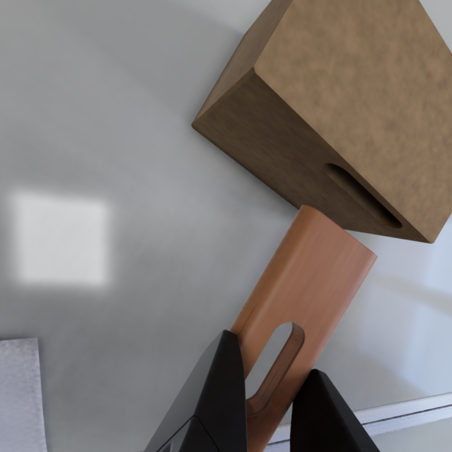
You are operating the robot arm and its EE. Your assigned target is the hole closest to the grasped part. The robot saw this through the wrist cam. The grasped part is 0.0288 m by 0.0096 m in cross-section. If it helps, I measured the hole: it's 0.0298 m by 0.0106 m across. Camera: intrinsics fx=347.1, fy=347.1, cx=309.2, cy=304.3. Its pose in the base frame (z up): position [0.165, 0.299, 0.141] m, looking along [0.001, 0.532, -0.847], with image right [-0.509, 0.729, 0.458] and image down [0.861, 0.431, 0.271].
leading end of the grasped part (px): (341, 232)
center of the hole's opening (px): (363, 198)
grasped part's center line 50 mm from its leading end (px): (255, 379)
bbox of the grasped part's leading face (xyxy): [302, 204, 377, 257]
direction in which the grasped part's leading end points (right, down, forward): [0.51, -0.86, -0.01]
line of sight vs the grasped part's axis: 78 deg
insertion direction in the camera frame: [0.51, -0.86, 0.00]
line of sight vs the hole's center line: 71 deg
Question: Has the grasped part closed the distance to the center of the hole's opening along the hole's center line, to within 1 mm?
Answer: no
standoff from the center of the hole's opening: 10 mm
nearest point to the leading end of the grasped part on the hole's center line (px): (345, 229)
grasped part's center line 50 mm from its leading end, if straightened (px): (254, 379)
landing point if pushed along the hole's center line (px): (358, 203)
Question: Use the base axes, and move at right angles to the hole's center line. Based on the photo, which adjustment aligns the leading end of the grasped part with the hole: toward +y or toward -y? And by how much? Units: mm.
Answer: -y, 3 mm
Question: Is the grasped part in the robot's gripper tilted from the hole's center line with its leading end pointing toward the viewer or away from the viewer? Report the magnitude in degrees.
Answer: toward, 1 deg
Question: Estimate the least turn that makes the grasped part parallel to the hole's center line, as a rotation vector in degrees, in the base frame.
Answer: [0, 0, 0]
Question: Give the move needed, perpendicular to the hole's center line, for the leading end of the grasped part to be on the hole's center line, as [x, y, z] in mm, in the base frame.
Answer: [0.0, -2.8, 5.8]
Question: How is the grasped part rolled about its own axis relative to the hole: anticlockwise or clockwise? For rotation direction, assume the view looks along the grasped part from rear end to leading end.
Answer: anticlockwise
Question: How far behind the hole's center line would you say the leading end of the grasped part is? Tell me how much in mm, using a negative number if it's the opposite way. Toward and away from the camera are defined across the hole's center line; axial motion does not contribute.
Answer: 6
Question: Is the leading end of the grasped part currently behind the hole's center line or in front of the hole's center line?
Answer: behind
